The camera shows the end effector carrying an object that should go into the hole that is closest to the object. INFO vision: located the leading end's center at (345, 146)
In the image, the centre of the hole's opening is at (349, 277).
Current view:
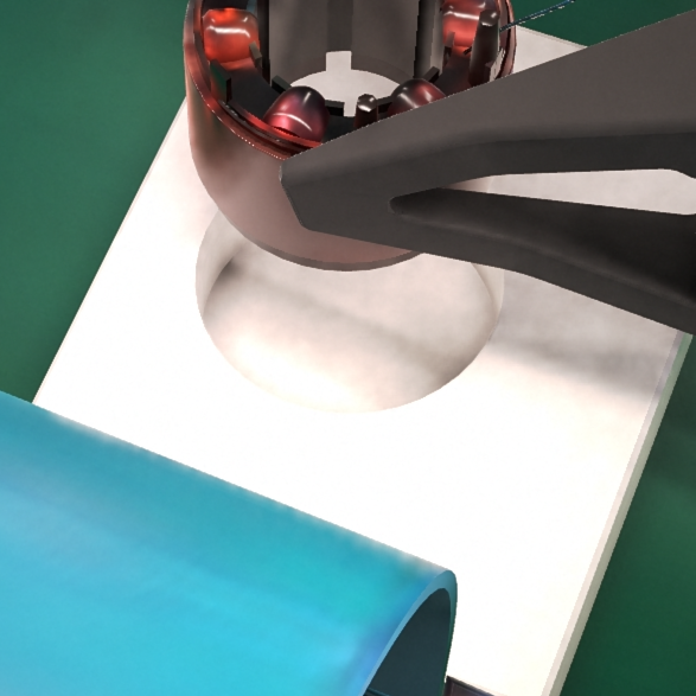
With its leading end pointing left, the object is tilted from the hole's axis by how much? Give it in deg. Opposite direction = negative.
1.1
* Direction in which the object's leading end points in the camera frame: [0.00, 0.45, 0.89]
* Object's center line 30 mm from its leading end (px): (349, 31)
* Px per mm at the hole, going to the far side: 5.3
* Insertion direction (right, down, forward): [0.02, 0.45, 0.89]
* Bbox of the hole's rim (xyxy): [196, 148, 503, 413]
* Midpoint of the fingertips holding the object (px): (284, 53)
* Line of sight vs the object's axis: 34.1°
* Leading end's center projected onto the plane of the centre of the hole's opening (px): (345, 208)
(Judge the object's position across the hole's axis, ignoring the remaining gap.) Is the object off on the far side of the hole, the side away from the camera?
Yes
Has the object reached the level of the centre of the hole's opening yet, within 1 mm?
No
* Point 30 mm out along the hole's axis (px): (350, 175)
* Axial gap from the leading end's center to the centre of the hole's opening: 18.1 mm
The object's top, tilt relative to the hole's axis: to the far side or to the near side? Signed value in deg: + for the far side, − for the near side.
0.2
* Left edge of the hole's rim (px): (194, 276)
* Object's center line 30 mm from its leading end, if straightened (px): (345, 32)
